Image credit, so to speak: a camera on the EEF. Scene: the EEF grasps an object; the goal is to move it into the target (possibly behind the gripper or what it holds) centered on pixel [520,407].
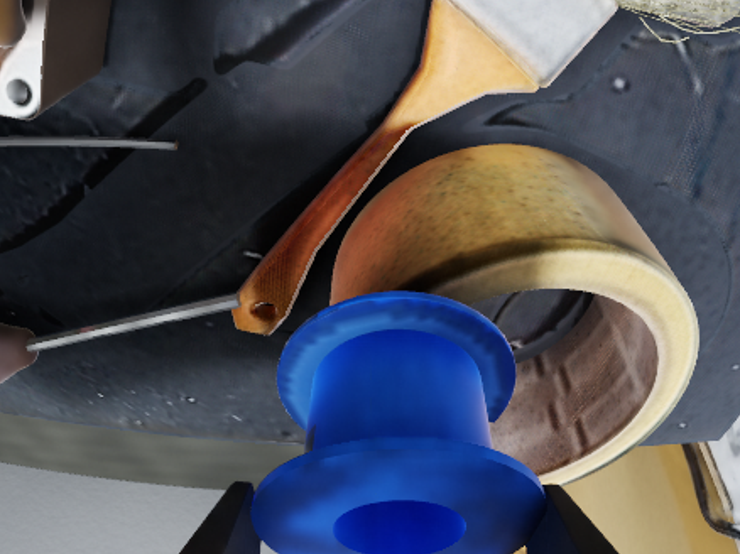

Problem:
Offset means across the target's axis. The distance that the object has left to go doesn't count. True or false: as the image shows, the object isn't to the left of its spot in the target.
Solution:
False

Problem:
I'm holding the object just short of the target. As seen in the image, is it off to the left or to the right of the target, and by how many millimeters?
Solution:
To the left, 27.7 mm

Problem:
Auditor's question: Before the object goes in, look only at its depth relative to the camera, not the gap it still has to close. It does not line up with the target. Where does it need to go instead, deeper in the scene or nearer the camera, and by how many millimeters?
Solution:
Deeper in the scene, 30.9 mm

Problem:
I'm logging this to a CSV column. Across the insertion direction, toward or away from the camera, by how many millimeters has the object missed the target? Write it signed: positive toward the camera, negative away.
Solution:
30.9
